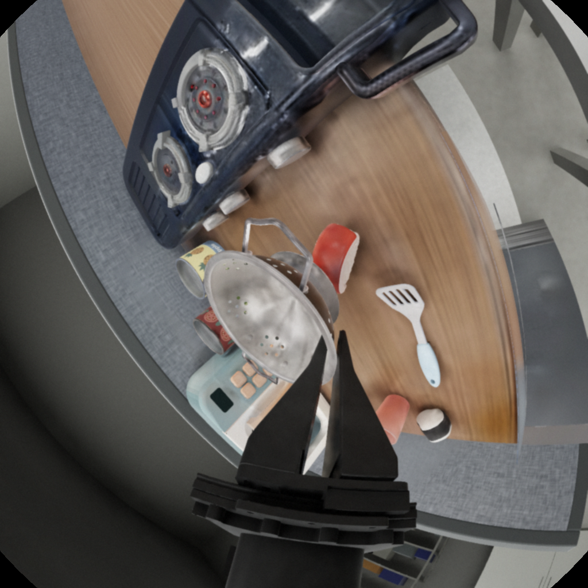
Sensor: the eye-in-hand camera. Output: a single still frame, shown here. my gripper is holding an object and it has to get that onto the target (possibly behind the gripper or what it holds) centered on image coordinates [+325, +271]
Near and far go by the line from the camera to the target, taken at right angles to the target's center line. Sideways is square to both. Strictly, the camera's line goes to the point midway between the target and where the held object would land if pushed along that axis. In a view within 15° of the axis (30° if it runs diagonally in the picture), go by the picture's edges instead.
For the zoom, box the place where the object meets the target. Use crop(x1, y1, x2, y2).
crop(220, 210, 370, 360)
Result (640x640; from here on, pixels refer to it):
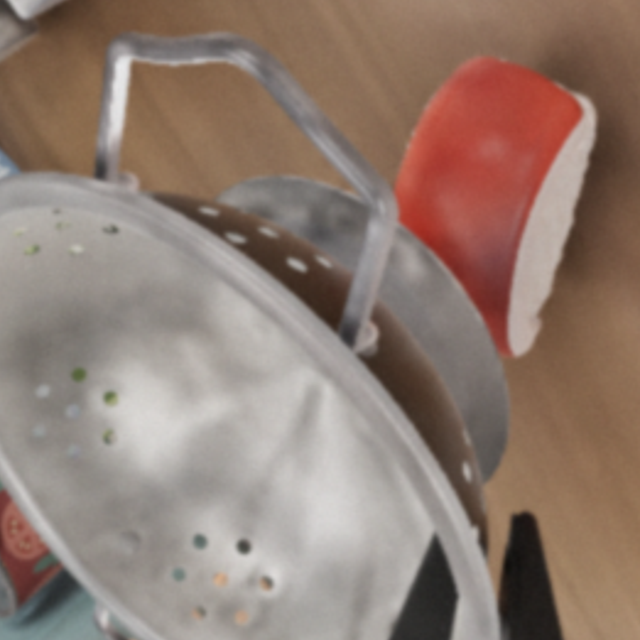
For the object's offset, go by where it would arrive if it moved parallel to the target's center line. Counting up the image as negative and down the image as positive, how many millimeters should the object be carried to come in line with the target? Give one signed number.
+2.5 mm
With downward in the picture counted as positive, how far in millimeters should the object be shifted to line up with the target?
+2.5 mm
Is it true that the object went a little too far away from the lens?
No
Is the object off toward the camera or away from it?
toward
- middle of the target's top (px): (452, 263)
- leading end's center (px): (339, 350)
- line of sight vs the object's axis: 52 deg
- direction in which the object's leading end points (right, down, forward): [0.59, -0.55, 0.59]
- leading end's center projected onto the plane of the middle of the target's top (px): (456, 240)
